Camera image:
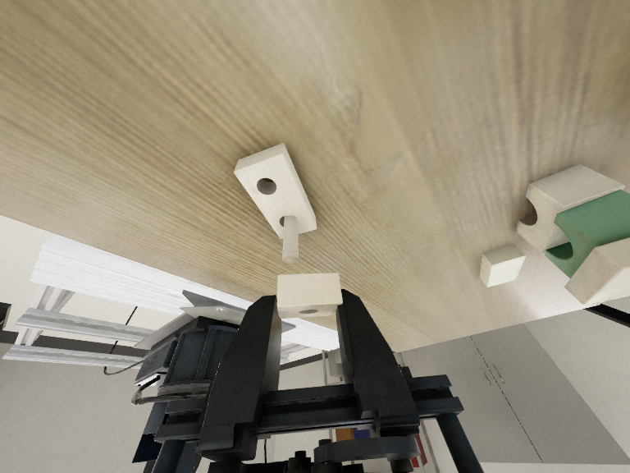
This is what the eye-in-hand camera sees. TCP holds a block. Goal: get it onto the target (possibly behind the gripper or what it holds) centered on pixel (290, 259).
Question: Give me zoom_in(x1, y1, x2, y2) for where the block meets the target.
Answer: zoom_in(270, 240, 370, 340)
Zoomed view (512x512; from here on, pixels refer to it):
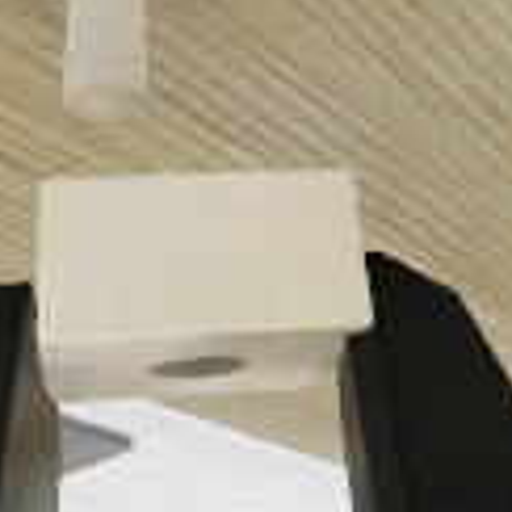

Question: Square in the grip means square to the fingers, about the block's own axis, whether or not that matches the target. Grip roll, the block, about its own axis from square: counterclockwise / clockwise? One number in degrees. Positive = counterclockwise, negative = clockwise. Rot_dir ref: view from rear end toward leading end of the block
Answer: -9

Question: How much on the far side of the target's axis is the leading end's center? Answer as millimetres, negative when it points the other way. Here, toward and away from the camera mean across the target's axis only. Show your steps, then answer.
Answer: Leading end at [188, 220], target at [105, 102]
Gap along the axis ≈ 13.4 mm
Pushed straight on, it lands at [182, 117]
Its miss has a component of 17.6 px away from the camera
Scale that way ≈ 5.2 px/mm
Offset = 17.6 / 5.2 = 3.4 mm
Answer: 3.4

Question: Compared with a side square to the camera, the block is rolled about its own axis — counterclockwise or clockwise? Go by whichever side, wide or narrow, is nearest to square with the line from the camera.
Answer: Clockwise

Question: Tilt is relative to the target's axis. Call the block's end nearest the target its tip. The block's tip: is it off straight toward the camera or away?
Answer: Toward, by 11°.

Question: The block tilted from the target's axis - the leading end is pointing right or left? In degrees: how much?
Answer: 1 degree left

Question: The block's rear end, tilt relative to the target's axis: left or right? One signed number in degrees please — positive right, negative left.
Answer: 1

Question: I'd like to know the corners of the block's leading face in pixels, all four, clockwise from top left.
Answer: [36, 175], [355, 163], [303, 255], [49, 267]

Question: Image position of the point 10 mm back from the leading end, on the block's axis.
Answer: [193, 316]

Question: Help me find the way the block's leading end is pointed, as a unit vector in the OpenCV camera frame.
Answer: [-0.08, -0.85, 0.53]

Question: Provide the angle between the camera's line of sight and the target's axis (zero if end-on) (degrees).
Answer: 53

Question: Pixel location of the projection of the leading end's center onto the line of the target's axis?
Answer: [103, 207]
